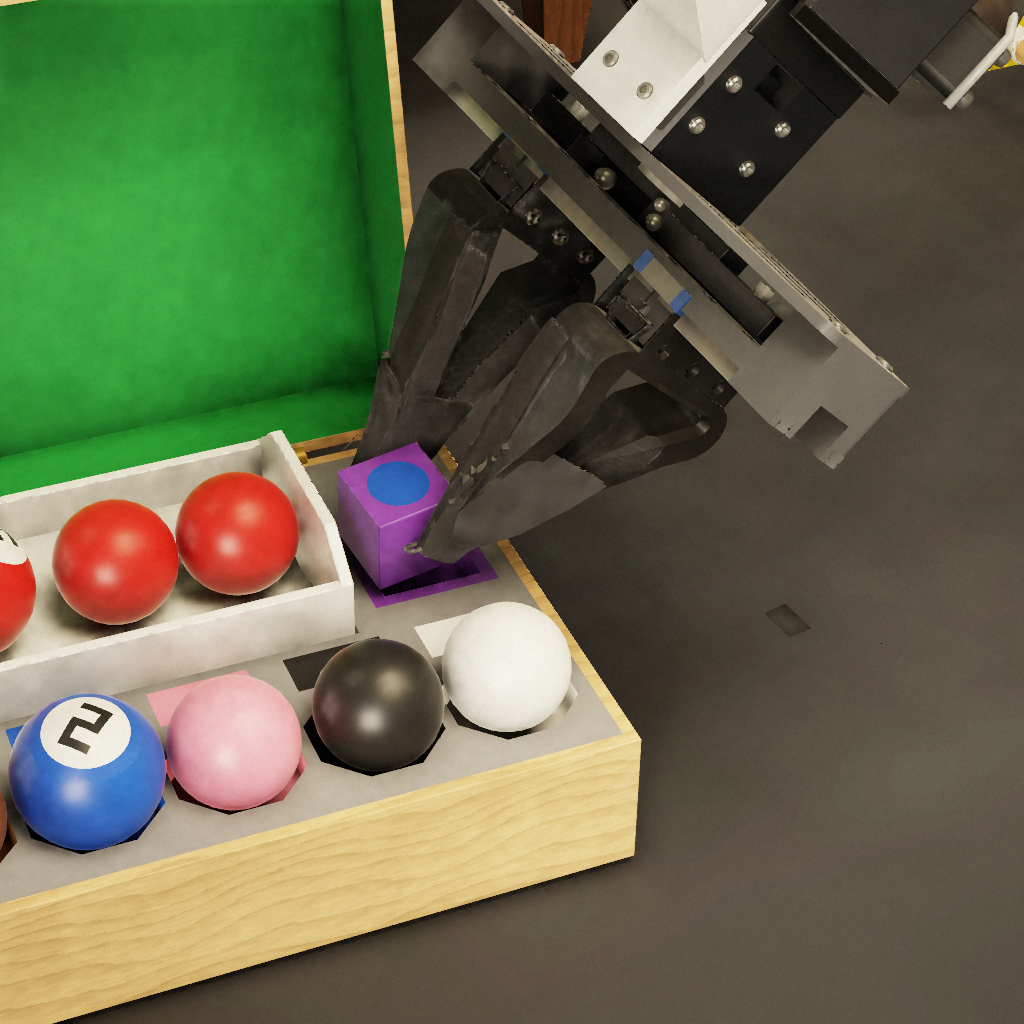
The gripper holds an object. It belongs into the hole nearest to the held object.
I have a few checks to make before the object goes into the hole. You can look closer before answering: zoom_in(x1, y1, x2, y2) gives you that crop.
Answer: zoom_in(230, 410, 530, 710)
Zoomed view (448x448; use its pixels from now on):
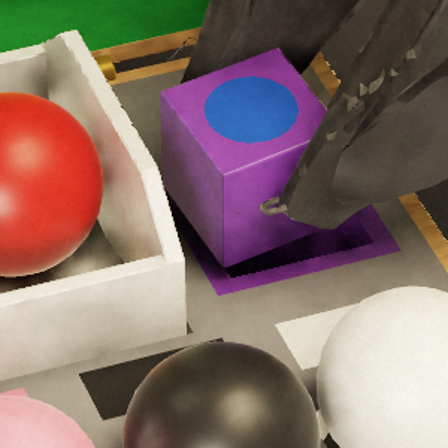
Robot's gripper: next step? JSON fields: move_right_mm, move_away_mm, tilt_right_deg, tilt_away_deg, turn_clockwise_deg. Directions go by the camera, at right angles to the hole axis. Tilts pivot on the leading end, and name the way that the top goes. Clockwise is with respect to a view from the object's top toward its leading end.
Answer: {"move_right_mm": 4.1, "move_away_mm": 2.7, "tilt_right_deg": -1, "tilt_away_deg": 8, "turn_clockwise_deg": 9}
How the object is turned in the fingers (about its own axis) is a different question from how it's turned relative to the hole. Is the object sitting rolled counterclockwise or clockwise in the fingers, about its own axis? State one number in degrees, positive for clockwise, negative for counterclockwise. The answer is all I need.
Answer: 2
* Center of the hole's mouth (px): (276, 216)
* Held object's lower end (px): (251, 204)
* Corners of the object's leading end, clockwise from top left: (160, 184), (277, 139), (342, 223), (223, 271)
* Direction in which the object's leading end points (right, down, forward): [-0.03, 0.70, 0.71]
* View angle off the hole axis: 52°
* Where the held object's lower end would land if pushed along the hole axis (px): (251, 227)
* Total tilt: 8°
